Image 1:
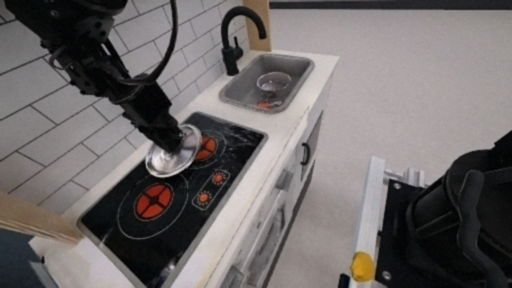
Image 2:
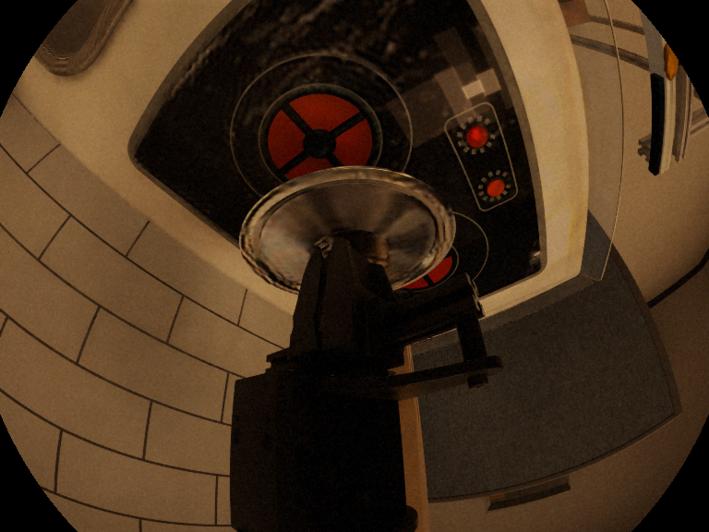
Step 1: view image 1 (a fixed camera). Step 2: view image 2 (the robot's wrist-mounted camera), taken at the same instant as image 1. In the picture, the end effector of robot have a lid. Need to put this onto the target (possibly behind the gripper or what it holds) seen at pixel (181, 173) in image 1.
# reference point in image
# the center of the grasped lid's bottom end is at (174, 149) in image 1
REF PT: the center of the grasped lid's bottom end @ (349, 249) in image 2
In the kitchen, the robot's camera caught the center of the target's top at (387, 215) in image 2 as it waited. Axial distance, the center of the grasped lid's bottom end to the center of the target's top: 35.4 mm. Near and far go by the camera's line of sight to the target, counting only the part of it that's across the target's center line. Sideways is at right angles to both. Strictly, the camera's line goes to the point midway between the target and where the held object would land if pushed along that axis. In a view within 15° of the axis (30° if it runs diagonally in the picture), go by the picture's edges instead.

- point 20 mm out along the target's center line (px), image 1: (176, 166)
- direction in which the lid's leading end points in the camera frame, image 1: [0.25, 0.52, 0.81]
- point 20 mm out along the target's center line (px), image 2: (391, 238)
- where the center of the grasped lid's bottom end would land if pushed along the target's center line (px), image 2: (348, 204)
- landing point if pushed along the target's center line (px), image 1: (183, 161)

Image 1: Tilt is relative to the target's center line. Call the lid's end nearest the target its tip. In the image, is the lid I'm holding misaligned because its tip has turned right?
Yes

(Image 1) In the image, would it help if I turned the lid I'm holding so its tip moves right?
No

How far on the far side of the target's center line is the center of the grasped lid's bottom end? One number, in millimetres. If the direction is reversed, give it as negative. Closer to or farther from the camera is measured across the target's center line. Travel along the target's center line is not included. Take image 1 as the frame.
19

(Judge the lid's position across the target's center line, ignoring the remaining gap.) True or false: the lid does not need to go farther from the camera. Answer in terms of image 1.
True

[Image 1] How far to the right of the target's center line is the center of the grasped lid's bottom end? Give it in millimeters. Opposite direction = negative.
15

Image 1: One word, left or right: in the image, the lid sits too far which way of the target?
right

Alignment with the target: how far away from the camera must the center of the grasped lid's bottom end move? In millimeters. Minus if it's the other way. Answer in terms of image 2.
11

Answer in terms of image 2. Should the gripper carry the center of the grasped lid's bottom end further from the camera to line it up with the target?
yes
